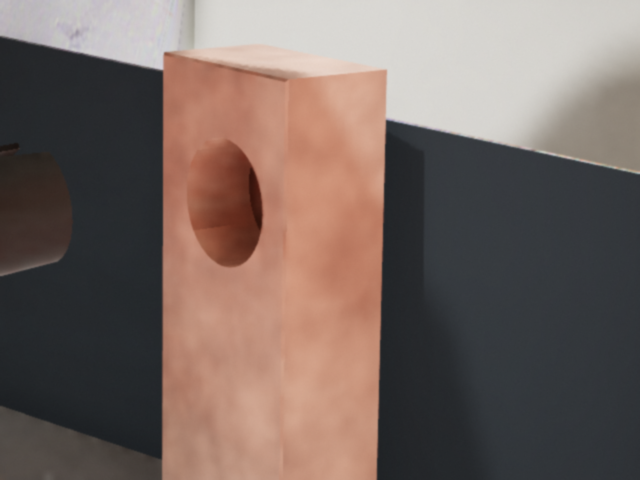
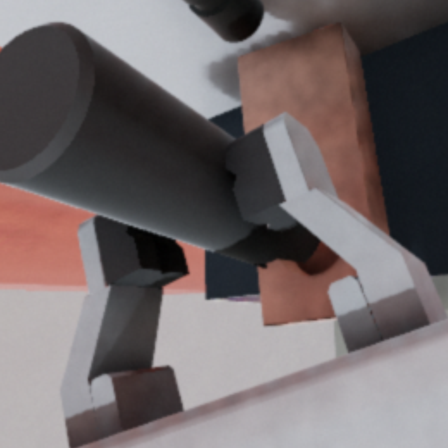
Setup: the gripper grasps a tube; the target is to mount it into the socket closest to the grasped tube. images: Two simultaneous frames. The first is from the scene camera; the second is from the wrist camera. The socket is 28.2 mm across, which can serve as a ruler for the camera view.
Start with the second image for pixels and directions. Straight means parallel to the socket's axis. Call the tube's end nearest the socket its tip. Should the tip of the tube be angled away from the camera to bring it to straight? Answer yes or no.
yes

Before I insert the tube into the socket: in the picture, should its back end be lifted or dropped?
Dropped

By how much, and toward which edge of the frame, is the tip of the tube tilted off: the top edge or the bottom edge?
3° toward the bottom edge

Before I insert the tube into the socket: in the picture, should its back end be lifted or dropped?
Dropped

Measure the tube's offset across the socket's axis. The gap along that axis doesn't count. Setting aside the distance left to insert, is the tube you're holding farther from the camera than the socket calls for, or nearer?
Nearer
